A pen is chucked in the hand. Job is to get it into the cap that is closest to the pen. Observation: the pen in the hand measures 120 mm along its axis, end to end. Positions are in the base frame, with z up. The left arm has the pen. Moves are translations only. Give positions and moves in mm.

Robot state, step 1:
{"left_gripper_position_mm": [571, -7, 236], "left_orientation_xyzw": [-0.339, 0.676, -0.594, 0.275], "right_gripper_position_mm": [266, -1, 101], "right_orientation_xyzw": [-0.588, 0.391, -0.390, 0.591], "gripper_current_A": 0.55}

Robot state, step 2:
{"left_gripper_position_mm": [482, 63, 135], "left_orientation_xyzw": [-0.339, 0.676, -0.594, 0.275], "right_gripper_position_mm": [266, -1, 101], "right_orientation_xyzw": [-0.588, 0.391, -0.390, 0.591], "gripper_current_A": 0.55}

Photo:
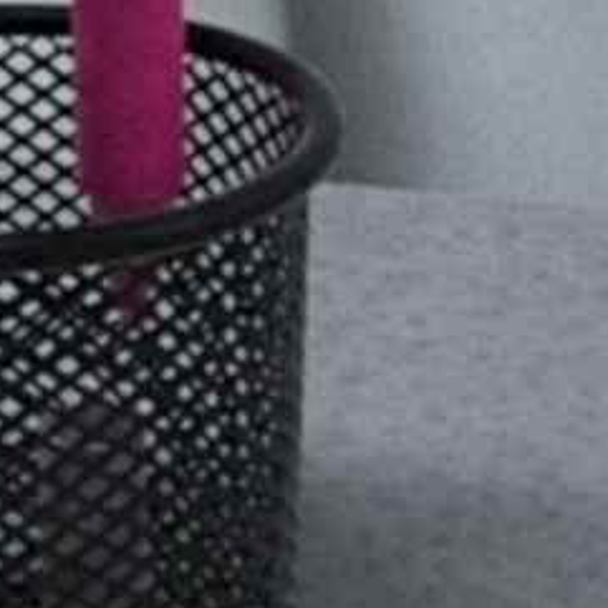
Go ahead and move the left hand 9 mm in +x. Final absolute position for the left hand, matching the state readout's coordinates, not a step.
[491, 63, 135]

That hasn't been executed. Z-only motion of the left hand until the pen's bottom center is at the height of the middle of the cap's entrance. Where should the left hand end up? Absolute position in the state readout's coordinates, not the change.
[482, 63, 117]
